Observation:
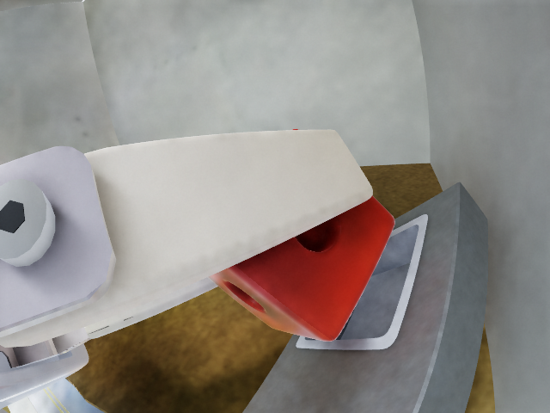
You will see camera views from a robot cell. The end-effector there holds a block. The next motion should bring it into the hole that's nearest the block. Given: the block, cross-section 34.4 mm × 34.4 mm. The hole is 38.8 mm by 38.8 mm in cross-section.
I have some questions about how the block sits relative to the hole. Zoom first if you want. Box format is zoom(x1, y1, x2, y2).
zoom(230, 103, 540, 413)
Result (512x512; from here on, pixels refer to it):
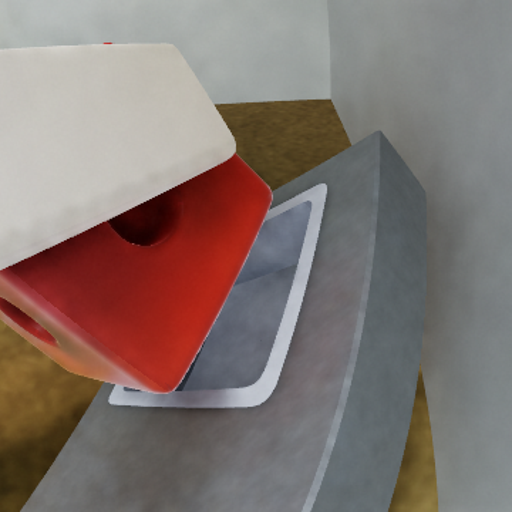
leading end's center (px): (170, 298)
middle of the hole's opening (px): (216, 303)
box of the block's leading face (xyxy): [74, 193, 281, 402]
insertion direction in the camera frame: [0.76, 0.65, 0.05]

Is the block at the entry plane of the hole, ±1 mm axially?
no
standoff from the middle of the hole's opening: 12.5 mm
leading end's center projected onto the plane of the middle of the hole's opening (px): (221, 339)
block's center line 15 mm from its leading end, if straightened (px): (101, 240)
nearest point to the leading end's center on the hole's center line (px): (170, 264)

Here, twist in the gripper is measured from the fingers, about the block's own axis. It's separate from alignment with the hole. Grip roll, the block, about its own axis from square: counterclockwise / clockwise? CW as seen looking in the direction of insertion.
clockwise

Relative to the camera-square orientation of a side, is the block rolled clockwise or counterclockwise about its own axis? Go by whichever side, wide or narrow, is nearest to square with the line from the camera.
counterclockwise

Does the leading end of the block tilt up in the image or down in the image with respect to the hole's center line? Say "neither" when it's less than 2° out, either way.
neither

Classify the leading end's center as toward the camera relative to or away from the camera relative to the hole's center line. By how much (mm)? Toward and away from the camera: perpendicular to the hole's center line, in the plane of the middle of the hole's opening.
toward, 10.3 mm

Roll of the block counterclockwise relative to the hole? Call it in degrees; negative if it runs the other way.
-7.6

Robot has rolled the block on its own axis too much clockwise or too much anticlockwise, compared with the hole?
clockwise
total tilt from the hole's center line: 0.4°
